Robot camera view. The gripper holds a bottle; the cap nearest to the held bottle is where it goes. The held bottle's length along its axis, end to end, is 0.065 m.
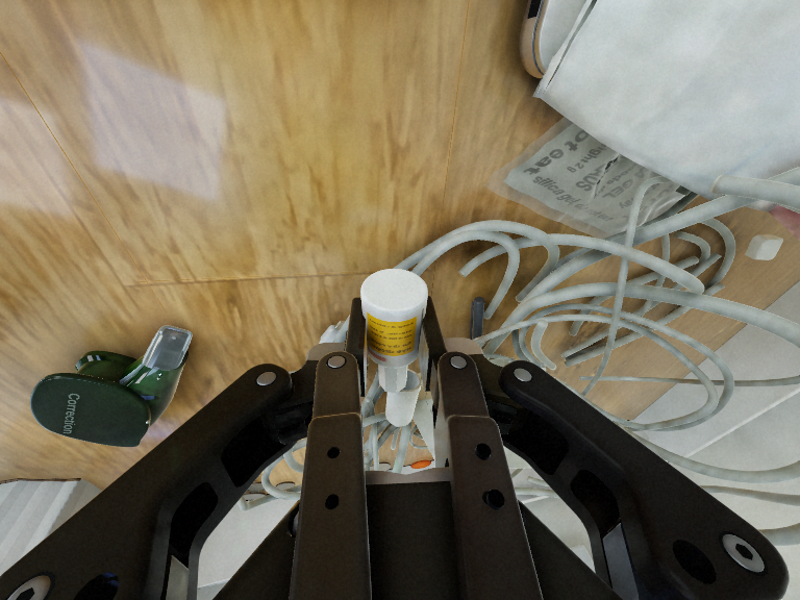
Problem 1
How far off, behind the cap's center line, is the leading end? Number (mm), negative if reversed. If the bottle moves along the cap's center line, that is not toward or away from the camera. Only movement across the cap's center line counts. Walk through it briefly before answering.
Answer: Leading end at (393, 380), cap at (404, 379)
Gap along the axis ≈ 7.9 mm
Pushed straight in, it lands at (391, 391)
Its miss has a component of 13.8 px toward the viewer
Scale that way ≈ 1.29 px/mm
Offset = 13.8 / 1.29 = 10.7 mm
Answer: -10.7
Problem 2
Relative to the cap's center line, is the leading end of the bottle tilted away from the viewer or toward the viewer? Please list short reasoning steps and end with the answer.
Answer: If it were straight, the bottle would be seen about 47° from end-on
It's seen about 31° from end-on
Its back end leans 47 - 31 = 16° toward the viewer, so its leading end points away from the viewer
Answer: Away
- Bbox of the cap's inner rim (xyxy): [390, 369, 419, 389]
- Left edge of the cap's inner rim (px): (390, 377)
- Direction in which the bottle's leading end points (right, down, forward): [-0.02, 0.73, 0.68]
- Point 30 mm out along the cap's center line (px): (412, 336)
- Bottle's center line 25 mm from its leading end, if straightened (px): (398, 342)
